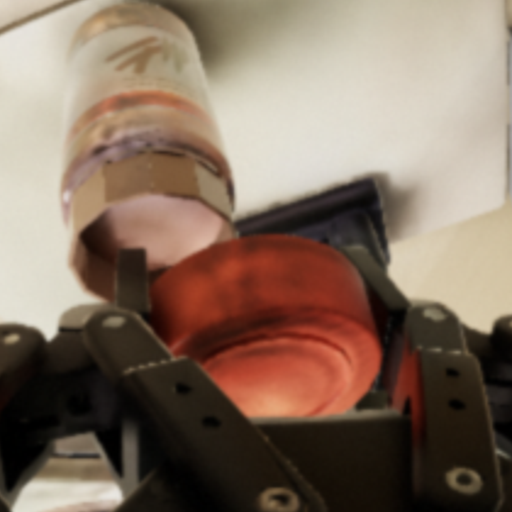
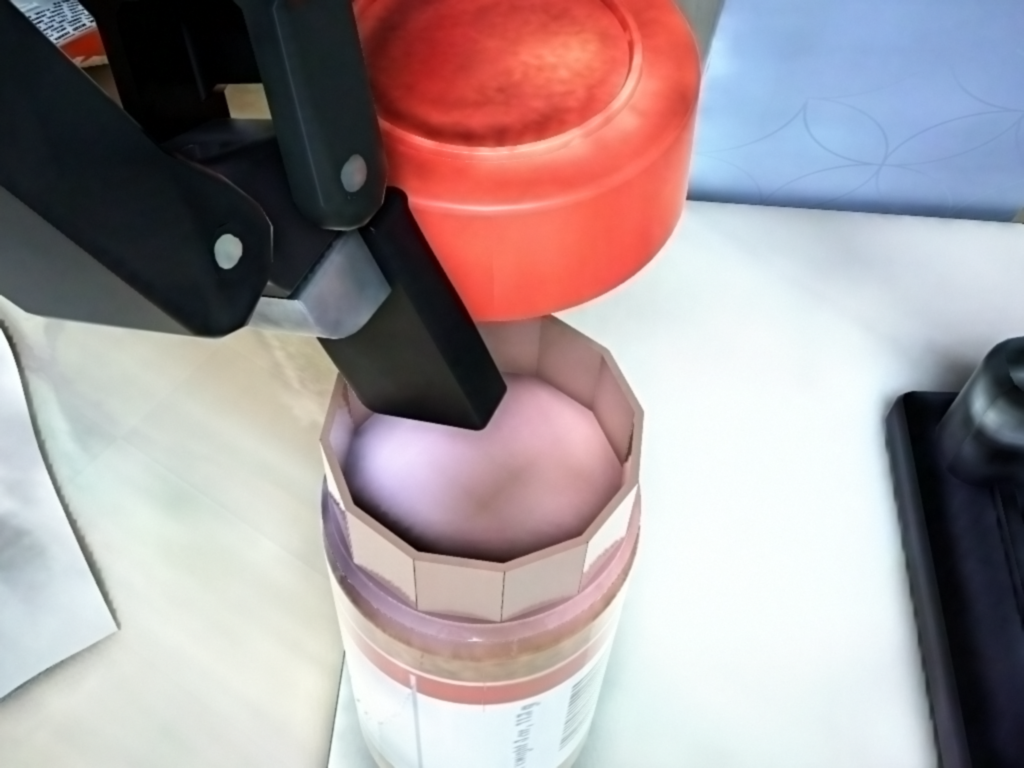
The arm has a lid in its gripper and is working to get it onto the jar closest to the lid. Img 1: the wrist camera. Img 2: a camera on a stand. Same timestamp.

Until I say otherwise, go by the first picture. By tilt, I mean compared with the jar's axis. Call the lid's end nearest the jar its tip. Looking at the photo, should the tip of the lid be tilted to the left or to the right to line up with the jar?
To the left.

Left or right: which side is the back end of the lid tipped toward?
Left

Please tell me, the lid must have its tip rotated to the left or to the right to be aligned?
To the left.

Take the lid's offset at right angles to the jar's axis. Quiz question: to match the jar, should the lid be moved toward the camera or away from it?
Away from it

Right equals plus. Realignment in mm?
-22 mm

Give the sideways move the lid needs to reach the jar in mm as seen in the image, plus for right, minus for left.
-22 mm

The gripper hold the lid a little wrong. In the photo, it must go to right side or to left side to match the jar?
Left side

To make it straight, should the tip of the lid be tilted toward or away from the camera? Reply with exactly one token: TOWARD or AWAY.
TOWARD

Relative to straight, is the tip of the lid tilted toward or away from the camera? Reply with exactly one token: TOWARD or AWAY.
AWAY
